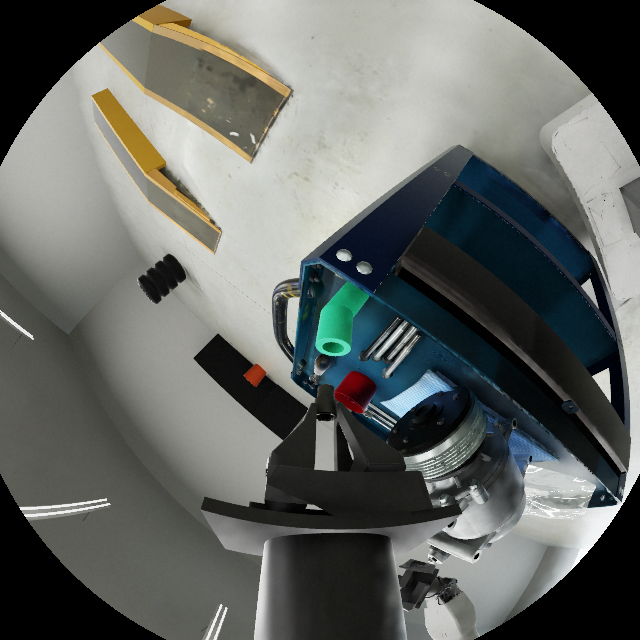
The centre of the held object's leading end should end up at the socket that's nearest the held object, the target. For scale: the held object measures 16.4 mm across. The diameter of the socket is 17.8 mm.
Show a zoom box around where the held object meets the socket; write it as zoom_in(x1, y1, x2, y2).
zoom_in(270, 330, 400, 460)
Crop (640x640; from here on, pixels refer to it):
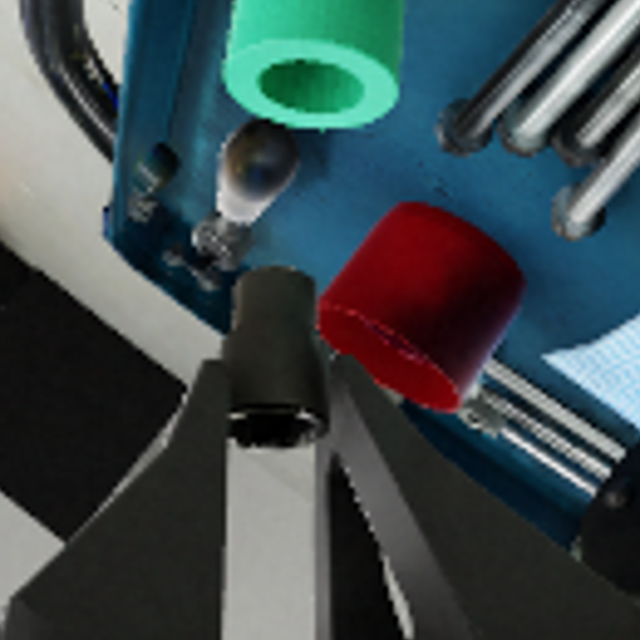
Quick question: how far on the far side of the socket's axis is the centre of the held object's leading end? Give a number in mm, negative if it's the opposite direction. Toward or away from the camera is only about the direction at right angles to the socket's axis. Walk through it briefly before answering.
Leading end at (276, 284), socket at (310, 87)
Gap along the axis ≈ 34.0 mm
Pushed straight in, it lands at (300, 94)
Its miss has a component of 7.7 px further from the camera
Scale that way ≈ 2.95 px/mm
Offset = 7.7 / 2.95 = 2.6 mm
=> 2.6
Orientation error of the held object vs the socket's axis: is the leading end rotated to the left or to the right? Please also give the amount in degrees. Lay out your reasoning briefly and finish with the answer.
Leading end at (276, 284)
20 mm back along its center line: (273, 400)
If it were straight, that would be at (260, 408)
The difference has a component of 11.5 px to the right
At about 6.87 px/mm, that's 11.5 / 6.87 = 1.7 mm
Its back end leans asin(1.7 / 20) = 5° that way, so its leading end points to the left
=> left, 5 deg
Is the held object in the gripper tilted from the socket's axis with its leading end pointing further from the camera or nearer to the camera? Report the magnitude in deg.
further, 12 deg
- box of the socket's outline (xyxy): [256, 59, 364, 114]
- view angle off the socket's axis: 60 deg
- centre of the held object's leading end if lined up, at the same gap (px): (287, 280)
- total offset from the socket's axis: 3.0 mm
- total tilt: 13 deg
